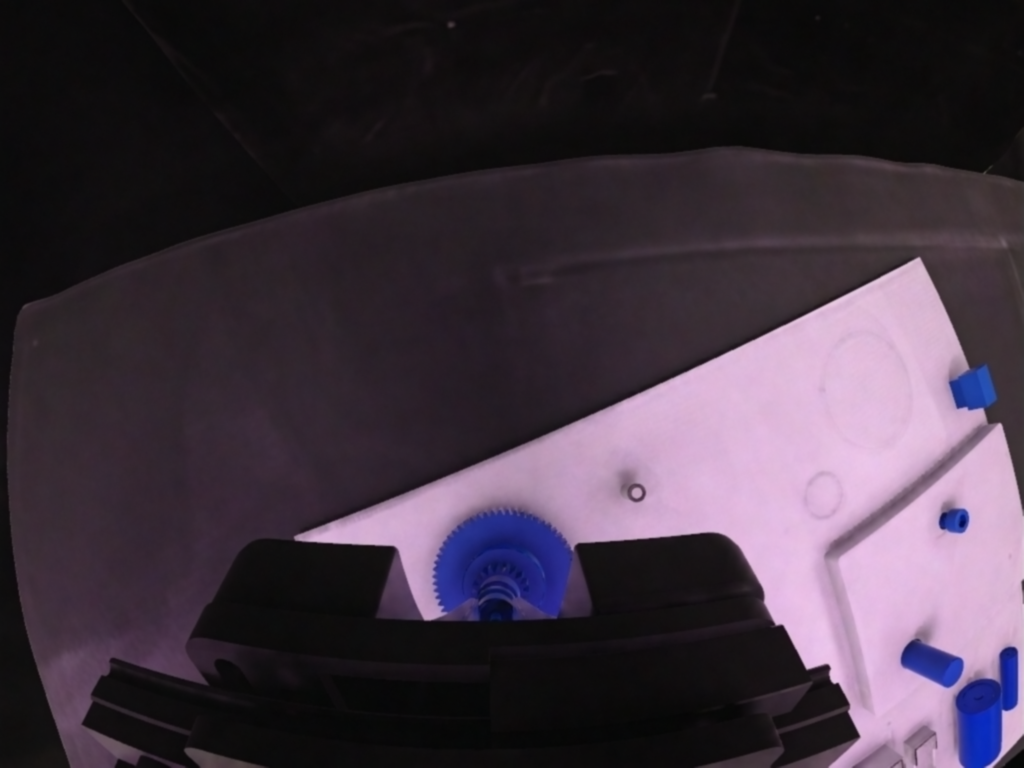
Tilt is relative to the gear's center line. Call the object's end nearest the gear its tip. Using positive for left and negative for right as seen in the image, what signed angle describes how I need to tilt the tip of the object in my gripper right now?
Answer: -5°

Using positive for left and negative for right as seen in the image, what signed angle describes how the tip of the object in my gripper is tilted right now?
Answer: 5°

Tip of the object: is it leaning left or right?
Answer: Left.

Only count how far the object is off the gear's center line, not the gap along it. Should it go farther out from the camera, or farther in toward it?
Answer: Farther in toward the camera, 1 mm.

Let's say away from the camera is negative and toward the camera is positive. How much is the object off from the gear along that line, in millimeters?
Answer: -1 mm
